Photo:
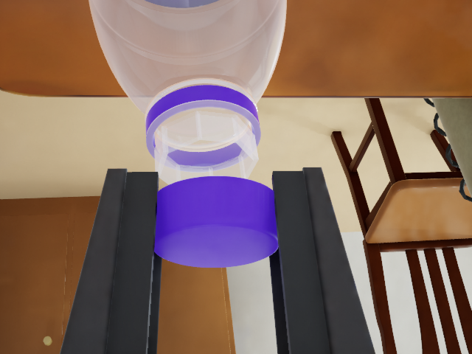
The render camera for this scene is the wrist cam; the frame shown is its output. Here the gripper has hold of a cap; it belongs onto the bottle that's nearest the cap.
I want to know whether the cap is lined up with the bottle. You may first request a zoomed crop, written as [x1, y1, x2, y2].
[70, 100, 300, 330]
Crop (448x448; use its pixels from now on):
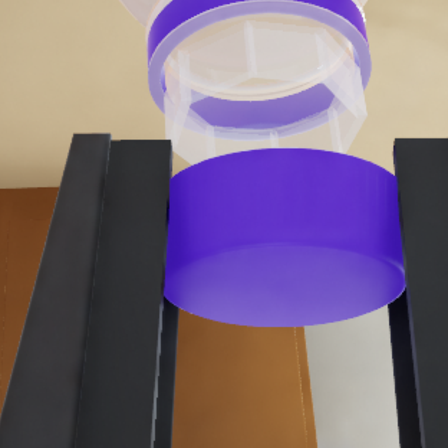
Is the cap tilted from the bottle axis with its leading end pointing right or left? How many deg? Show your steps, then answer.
Leading end at [283, 204]
10 mm back along its center line: [284, 276]
If it were straight, that would be at [290, 273]
The difference has a component of 6.9 px left
At about 7.95 px/mm, that's 6.9 / 7.95 = 0.9 mm
Its tail end leans asin(0.9 / 10) = 5° that way, so its leading end points right
So: Right, 5°
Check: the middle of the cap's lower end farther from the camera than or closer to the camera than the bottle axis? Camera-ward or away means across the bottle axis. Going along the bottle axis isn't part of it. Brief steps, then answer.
Leading end at [283, 204], bottle at [266, 130]
Gap along the axis ≈ 11.0 mm
Pushed straight on, it lands at [275, 133]
Its miss has a component of 4.2 px farther from the camera
Scale that way ≈ 4.1 px/mm
Offset = 4.2 / 4.1 = 1.0 mm
So: Farther
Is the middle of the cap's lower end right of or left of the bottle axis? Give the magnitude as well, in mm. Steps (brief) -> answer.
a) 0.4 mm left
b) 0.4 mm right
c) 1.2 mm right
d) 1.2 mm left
Leading end at [283, 204], bottle at [266, 130]
Gap along the axis ≈ 11.0 mm
Pushed straight on, it lands at [275, 133]
Its miss has a component of 8.5 px right
Scale that way ≈ 7.37 px/mm
Offset = 8.5 / 7.37 = 1.2 mm
So: c
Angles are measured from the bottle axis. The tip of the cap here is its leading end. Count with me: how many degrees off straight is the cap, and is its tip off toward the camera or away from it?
5 degrees, toward the camera.
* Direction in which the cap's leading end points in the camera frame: [-0.03, -0.89, 0.46]
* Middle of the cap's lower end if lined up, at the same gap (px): [273, 201]
